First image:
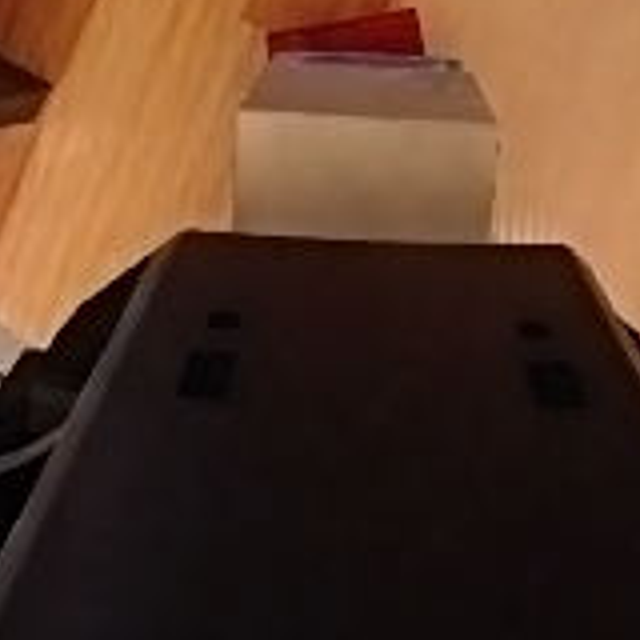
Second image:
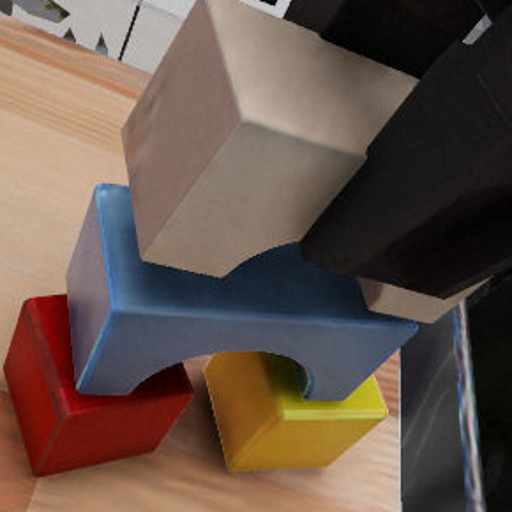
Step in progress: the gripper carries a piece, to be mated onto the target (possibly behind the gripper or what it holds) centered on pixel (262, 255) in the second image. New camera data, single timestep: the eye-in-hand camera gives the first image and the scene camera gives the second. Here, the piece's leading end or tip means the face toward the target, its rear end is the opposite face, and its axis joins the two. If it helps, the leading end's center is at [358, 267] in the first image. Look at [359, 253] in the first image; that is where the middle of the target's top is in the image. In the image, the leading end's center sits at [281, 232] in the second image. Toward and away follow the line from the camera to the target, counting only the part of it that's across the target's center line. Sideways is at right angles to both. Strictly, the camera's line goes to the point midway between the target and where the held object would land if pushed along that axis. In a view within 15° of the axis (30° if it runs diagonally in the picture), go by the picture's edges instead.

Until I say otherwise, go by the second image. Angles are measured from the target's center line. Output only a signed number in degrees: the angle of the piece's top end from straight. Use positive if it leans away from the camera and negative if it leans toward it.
6.0

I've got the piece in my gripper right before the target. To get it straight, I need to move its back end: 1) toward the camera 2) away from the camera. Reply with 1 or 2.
1

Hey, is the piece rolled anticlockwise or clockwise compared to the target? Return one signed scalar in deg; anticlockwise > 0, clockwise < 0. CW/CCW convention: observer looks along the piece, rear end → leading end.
-0.7

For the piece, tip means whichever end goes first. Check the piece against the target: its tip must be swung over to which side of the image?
Right

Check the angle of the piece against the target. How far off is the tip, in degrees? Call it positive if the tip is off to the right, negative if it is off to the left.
-7.1°

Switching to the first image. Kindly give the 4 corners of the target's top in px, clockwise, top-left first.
[272, 52], [463, 61], [444, 435], [261, 427]

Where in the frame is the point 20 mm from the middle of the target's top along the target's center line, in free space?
[357, 286]

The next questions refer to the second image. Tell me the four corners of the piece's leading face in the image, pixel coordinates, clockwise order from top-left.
[118, 131], [383, 210], [432, 325], [138, 261]

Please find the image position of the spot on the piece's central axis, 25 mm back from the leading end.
[372, 130]

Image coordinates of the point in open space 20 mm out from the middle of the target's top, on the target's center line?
[312, 179]

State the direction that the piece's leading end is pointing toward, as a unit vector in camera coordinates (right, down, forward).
[-0.45, 0.57, 0.69]

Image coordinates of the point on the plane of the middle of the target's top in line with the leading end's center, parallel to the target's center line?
[265, 255]

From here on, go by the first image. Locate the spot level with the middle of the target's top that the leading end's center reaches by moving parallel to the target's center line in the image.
[358, 257]
